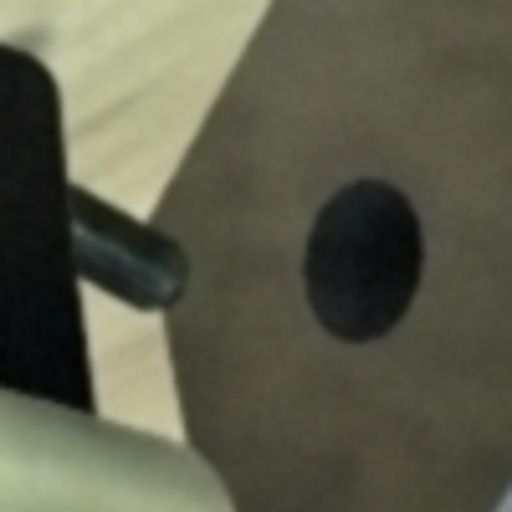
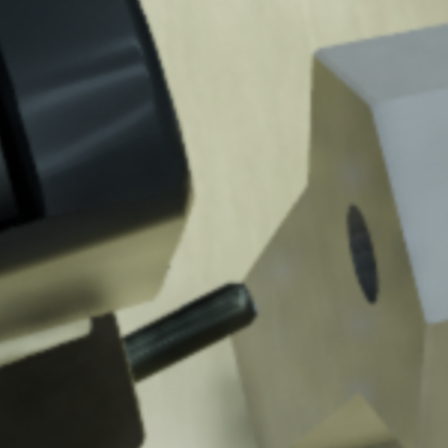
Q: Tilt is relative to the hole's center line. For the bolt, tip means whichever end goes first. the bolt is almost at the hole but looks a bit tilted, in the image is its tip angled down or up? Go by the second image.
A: its tip is angled up.
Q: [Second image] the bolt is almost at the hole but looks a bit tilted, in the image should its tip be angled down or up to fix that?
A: its tip should be angled down.
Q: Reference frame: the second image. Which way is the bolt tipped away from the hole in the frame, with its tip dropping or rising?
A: rising
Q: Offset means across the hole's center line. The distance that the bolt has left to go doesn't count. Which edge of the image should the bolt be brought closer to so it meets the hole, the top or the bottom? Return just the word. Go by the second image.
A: top
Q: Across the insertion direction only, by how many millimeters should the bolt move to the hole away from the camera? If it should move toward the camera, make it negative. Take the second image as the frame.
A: +3.2 mm
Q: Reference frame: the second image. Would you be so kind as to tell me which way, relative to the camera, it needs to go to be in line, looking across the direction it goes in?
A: Away from the camera
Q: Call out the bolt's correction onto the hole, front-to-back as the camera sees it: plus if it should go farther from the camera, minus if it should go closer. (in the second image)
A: +3.2 mm
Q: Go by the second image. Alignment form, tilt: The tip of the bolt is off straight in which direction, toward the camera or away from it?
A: The tip is off straight by 16° toward the camera.
